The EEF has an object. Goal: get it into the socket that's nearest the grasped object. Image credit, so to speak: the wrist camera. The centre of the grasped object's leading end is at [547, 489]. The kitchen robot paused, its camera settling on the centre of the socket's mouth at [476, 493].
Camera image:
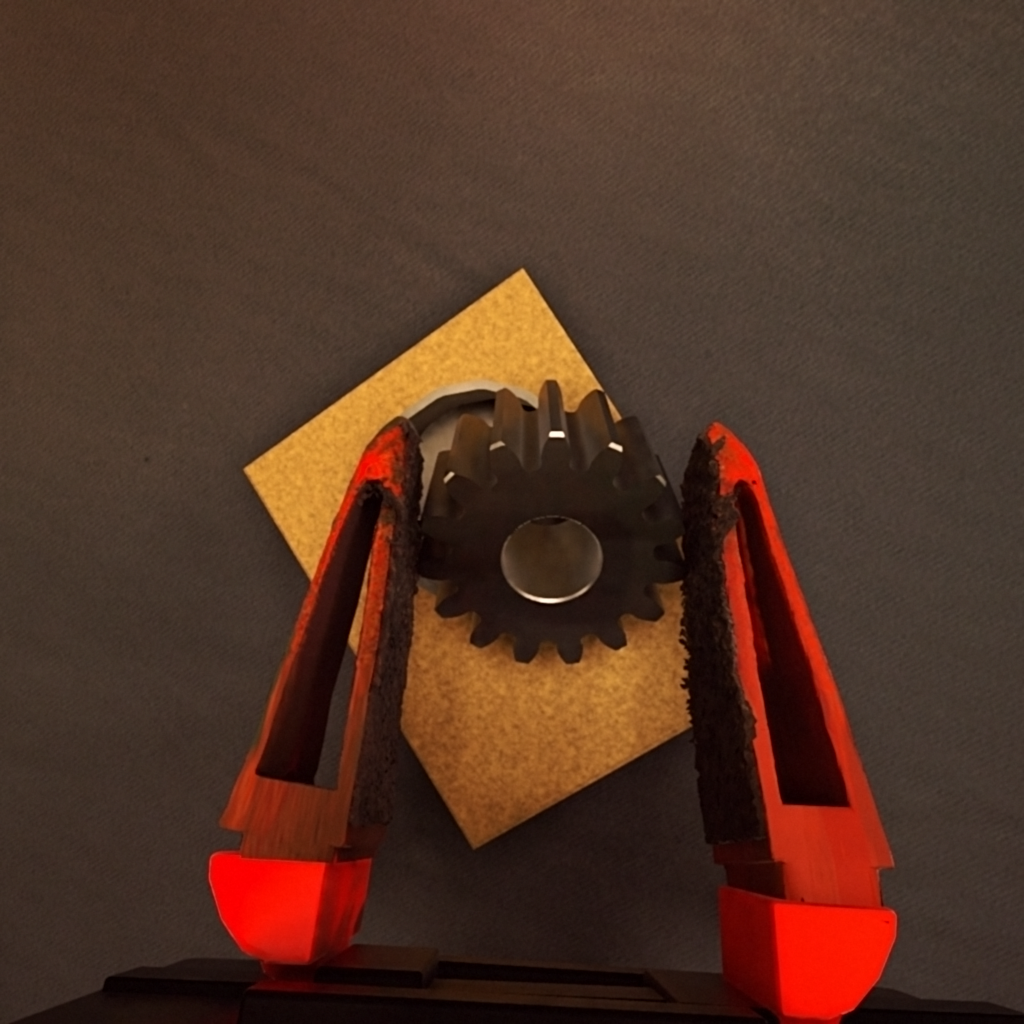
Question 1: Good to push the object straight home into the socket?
No. Swing the object's tail end 8° left and 27° up in the image, pivoting on its leading end. Move the object 16.5 mm left and 0.8 mm down in the image. Then push it straight in.
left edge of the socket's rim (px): [377, 493]
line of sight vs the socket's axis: 13°
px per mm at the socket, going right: 4.7
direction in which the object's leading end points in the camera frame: [0.02, -0.47, 0.88]

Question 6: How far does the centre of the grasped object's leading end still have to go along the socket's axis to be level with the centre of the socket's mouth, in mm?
Hard to tell when looking along the axis: about 3 to 19 mm. A look from the side would settle it.
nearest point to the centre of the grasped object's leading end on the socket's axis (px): [461, 493]
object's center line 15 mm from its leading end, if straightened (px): [535, 488]
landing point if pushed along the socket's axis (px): [555, 489]
